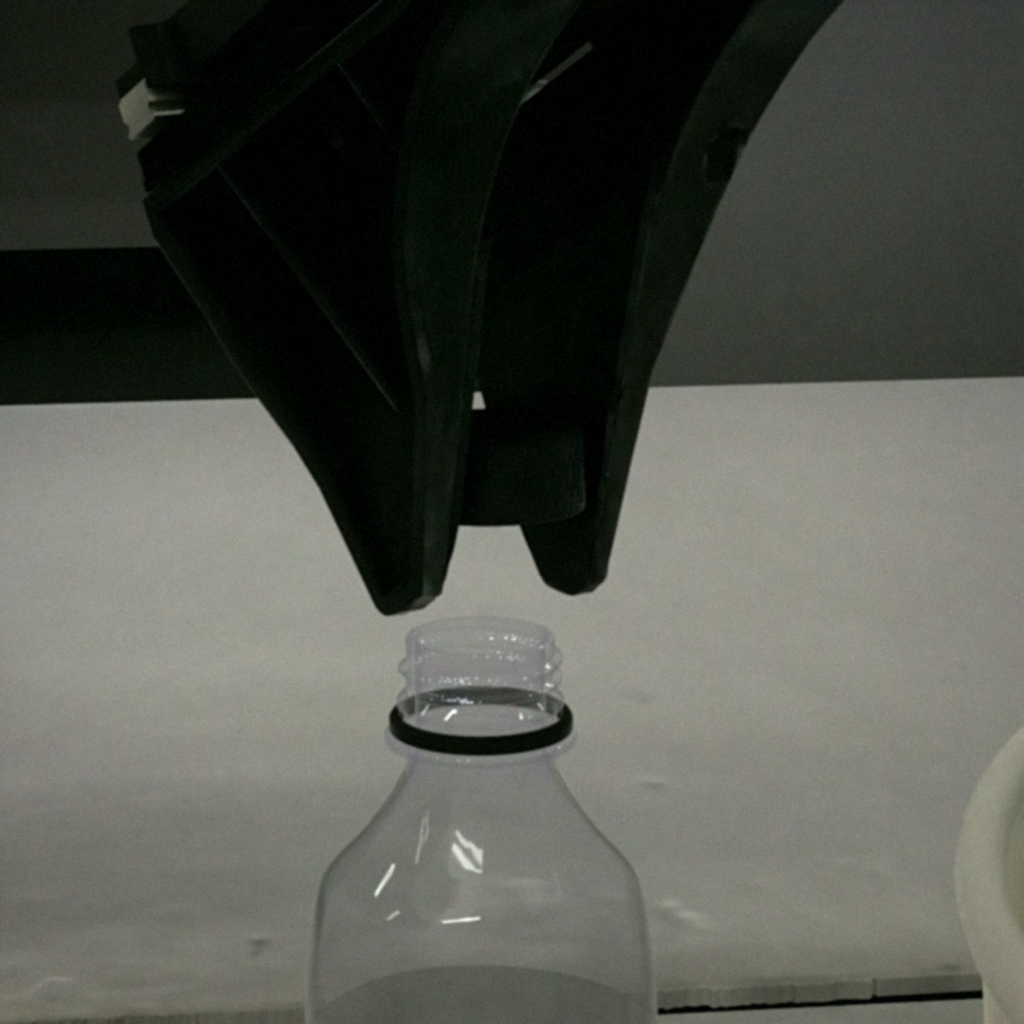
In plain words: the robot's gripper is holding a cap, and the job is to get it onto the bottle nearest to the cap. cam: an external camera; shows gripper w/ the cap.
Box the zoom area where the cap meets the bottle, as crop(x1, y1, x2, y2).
crop(350, 440, 680, 770)
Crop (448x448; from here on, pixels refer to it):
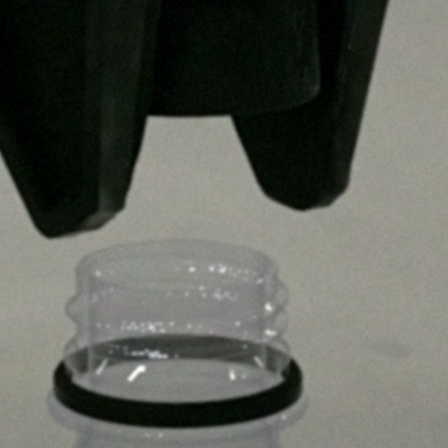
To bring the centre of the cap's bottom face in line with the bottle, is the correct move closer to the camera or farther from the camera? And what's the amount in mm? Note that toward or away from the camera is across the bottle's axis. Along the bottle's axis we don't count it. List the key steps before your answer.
Bottom at (194, 91), bottle at (176, 265)
Gap along the axis ≈ 22.6 mm
Pushed straight on, it lands at (195, 272)
Its miss has a component of 7.1 px closer to the camera
Scale that way ≈ 2.24 px/mm
Offset = 7.1 / 2.24 = 3.2 mm
Answer: 3.2 mm farther
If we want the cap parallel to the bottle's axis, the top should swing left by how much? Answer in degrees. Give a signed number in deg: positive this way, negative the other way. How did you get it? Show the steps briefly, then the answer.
Bottom at (194, 91)
10 mm back along its center line: (193, 10)
If it were straight, that would be at (194, 11)
The difference has a component of 1.0 px left
At about 8.33 px/mm, that's 1.0 / 8.33 = 0.1 mm
Its top leans asin(0.1 / 10) = 1° that way, so its bottom points right
Answer: -1
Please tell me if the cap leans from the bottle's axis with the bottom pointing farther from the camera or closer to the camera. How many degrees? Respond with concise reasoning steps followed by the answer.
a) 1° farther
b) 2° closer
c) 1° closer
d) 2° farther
If it were straight, the cap would be seen about 76° from end-on
It's seen about 78° from end-on
Its top leans 78 - 76 = 2° farther from the camera, so its bottom points closer to the camera
Answer: b
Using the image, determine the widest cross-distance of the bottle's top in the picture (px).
200
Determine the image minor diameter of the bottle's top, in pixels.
55
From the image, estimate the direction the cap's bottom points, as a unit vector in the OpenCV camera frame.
[0.01, 0.98, 0.21]
